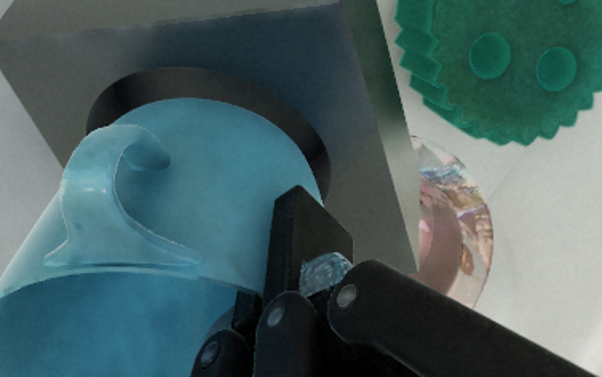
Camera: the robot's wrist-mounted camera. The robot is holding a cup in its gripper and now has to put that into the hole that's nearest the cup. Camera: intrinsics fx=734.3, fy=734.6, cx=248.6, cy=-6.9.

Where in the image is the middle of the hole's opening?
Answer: [206, 160]
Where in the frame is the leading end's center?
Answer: [205, 166]
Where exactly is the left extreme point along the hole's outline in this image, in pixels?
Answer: [86, 123]
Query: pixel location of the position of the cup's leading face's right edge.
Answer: [304, 188]
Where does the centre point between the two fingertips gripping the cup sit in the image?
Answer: [299, 222]
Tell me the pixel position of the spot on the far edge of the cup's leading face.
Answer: [188, 222]
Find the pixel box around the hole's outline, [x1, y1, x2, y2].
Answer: [86, 67, 331, 237]
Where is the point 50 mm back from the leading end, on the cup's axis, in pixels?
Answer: [176, 319]
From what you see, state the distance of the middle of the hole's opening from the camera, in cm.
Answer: 24.6 cm
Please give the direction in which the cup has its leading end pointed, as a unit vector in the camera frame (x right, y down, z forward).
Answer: [0.10, -0.62, 0.78]
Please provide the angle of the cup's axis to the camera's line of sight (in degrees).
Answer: 53°
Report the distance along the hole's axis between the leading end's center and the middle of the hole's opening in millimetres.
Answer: 6.2 mm
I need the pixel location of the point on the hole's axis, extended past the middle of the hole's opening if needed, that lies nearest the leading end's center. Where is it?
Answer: [202, 175]
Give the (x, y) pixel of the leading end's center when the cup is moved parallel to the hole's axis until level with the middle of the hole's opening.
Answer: [209, 151]
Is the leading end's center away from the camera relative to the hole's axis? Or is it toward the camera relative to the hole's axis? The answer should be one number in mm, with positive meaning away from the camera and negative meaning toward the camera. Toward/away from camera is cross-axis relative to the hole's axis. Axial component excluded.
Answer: -4.8
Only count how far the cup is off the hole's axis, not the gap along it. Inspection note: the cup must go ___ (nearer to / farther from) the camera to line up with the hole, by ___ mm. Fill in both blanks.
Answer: Farther from, 4.8 mm
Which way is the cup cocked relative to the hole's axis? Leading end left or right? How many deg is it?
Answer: left, 5°
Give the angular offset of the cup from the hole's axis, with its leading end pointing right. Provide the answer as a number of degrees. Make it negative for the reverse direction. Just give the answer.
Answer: -5
